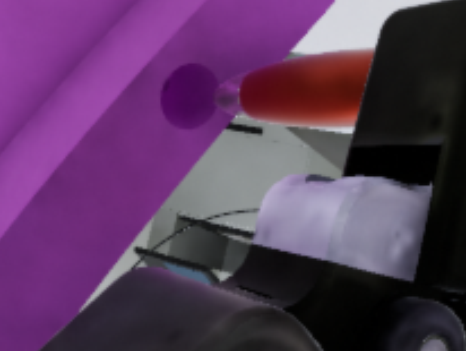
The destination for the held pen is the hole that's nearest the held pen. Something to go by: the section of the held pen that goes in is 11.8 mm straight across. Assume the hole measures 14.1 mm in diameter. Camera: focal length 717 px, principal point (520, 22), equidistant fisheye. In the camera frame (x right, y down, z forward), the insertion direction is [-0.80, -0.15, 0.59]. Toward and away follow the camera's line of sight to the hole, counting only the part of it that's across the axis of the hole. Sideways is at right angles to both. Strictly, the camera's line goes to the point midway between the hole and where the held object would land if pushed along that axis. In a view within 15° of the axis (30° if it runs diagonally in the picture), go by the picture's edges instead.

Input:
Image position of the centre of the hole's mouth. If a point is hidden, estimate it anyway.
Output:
(190, 96)
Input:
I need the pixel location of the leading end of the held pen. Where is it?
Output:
(219, 97)
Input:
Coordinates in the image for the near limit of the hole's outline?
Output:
(164, 83)
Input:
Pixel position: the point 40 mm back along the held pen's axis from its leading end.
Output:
(343, 90)
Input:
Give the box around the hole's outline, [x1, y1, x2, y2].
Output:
[160, 63, 219, 129]
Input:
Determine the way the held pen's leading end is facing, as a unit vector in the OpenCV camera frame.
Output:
[-0.82, 0.11, 0.56]
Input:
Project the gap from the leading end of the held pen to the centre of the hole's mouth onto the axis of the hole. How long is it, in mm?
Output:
1.7 mm
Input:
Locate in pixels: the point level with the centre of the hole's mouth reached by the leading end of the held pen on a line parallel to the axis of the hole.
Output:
(215, 95)
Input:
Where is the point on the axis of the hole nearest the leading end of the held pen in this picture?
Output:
(194, 98)
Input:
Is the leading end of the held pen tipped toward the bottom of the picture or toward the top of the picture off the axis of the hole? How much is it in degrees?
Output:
Down, 14 deg
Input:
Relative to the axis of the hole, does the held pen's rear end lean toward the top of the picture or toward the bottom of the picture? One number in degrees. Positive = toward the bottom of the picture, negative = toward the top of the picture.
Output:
-14
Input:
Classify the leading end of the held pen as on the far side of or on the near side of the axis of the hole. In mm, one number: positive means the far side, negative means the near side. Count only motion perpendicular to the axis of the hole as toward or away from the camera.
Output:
5.6
